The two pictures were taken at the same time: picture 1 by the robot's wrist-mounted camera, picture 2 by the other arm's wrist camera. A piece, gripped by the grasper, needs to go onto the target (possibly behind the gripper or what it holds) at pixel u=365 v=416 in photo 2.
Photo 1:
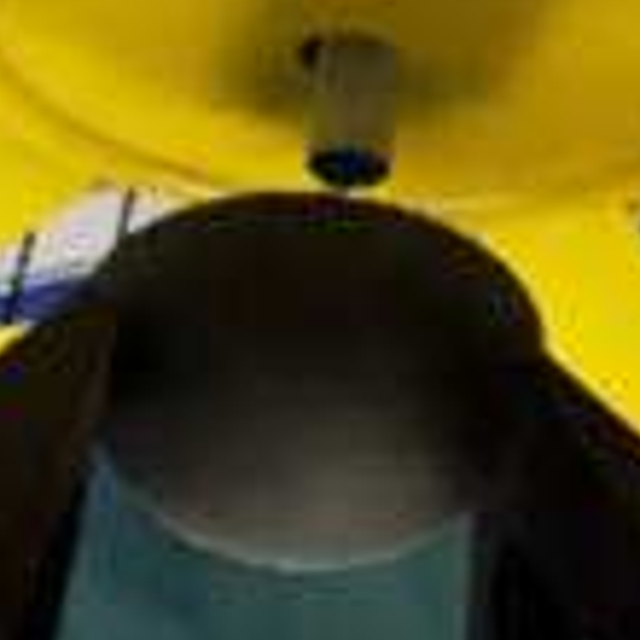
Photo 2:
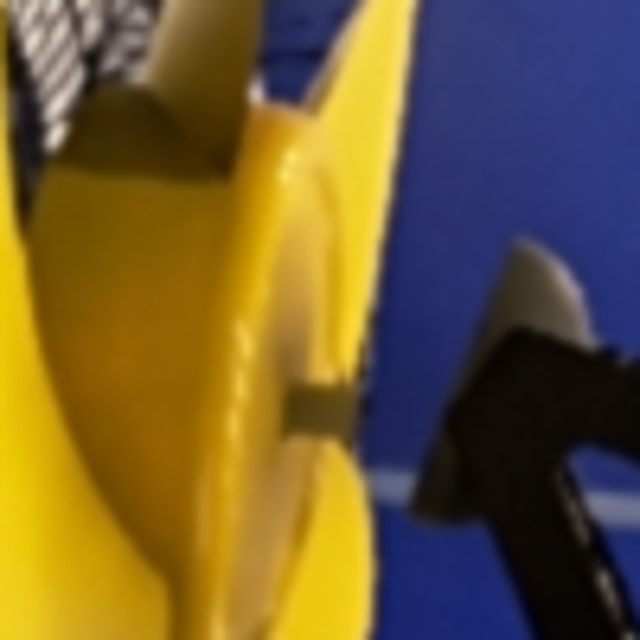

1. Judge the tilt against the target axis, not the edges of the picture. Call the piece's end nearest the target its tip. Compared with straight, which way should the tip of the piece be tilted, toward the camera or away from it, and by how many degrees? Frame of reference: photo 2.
Away from the camera, 3.0°
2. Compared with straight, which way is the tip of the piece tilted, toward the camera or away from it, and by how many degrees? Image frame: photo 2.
Toward the camera, 3.0°
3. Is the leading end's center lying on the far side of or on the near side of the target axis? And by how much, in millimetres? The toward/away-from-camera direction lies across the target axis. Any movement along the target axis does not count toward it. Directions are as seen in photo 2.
far side, 0.6 mm
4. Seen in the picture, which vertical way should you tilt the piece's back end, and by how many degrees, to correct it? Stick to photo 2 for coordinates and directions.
Up, 15.4°
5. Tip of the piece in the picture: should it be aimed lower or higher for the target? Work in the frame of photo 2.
lower
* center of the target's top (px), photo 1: (348, 175)
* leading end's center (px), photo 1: (312, 342)
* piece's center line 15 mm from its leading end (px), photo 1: (293, 513)
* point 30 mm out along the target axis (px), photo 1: (311, 561)
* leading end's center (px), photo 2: (462, 378)
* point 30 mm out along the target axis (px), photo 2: (598, 442)
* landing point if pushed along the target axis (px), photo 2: (372, 368)
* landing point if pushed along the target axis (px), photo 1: (326, 202)
